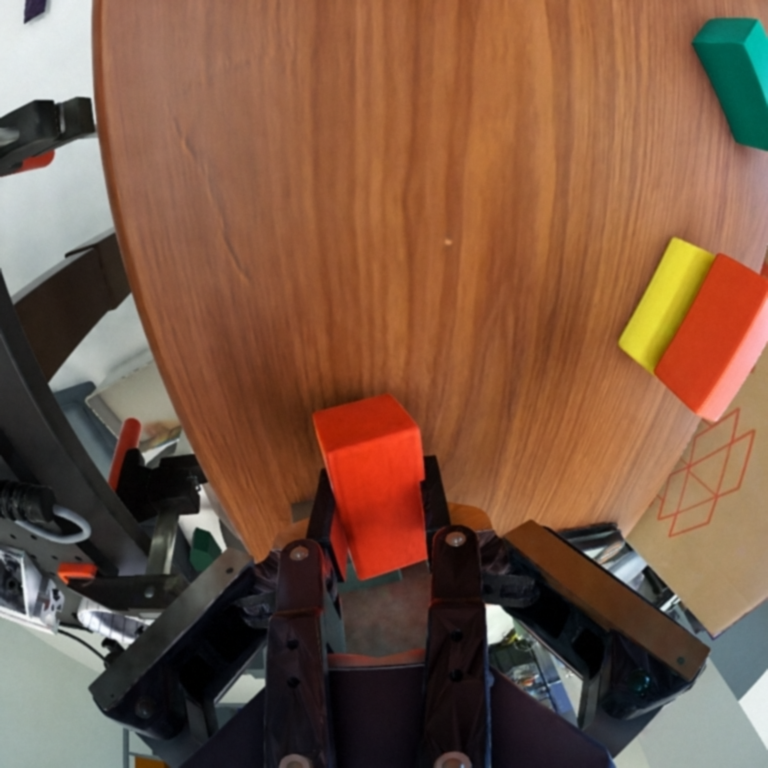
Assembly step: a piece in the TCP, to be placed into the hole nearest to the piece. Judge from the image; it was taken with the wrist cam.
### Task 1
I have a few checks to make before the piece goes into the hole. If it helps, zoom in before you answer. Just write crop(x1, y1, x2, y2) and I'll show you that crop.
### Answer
crop(300, 360, 630, 690)
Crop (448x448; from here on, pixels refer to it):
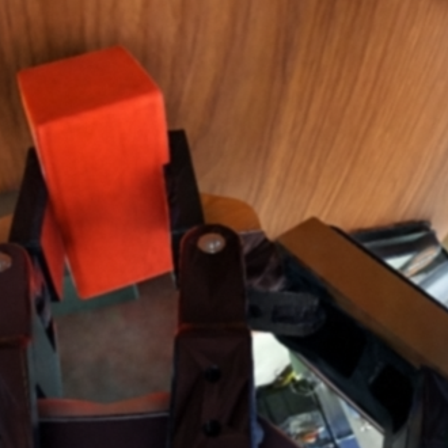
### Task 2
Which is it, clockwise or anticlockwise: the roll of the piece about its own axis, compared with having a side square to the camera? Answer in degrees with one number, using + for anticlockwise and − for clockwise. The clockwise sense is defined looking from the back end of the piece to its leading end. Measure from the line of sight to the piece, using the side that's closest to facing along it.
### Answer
+10
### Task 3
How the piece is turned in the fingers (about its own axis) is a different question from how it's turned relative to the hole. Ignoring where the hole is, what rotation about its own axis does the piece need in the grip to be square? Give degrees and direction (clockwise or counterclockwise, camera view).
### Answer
17° clockwise
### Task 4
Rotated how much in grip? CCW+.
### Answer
+17°
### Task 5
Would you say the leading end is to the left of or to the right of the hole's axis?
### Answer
right
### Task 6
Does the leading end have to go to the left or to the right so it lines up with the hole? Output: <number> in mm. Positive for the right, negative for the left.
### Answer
-11.9
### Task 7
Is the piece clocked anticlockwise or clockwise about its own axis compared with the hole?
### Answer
anticlockwise
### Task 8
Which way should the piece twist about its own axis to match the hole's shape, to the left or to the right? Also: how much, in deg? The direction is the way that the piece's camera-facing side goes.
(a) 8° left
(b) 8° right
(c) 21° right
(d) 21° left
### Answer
a
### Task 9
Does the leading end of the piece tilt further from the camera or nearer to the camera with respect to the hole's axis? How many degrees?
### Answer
nearer, 12°
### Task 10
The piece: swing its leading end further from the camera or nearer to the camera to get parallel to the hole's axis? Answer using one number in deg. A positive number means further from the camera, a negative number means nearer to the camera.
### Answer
+12
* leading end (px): [115, 252]
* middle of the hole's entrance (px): [78, 265]
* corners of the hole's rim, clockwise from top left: [23, 233], [118, 213], [140, 298], [33, 320]
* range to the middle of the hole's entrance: 16.5 cm
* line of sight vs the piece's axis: 42°
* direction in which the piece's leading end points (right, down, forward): [0.12, 0.91, 0.40]
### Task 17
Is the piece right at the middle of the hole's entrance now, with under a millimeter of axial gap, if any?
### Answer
no
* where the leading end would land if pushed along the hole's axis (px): [117, 263]
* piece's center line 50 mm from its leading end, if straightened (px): [92, 144]
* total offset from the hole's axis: 12.3 mm
